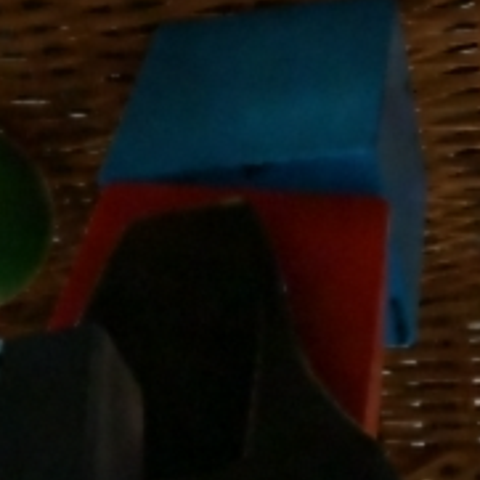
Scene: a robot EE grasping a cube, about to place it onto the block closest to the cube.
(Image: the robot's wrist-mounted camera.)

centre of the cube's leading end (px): (254, 284)
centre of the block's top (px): (264, 269)
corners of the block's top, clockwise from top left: (92, 180), (375, 150), (417, 349), (181, 360)
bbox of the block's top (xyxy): [92, 150, 417, 360]
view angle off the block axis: 47°
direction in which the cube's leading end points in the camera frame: [0.16, -0.76, 0.63]
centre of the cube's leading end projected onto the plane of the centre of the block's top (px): (255, 279)
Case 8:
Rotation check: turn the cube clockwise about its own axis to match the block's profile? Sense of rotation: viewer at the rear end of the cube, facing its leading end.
no
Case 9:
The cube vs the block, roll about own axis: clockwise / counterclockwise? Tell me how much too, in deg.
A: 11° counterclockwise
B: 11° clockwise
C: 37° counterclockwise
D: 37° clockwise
B
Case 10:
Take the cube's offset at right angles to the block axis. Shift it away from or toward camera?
Toward
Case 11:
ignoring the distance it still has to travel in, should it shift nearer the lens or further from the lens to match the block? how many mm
nearer the lens, 3 mm
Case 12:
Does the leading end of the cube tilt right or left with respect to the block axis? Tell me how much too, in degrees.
0°
